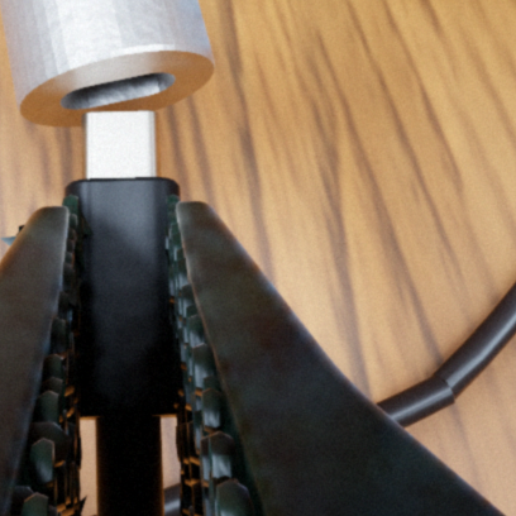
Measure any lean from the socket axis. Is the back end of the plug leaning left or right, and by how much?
Left, 11°
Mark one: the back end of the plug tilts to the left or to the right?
left
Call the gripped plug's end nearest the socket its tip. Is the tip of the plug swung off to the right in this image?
Yes.
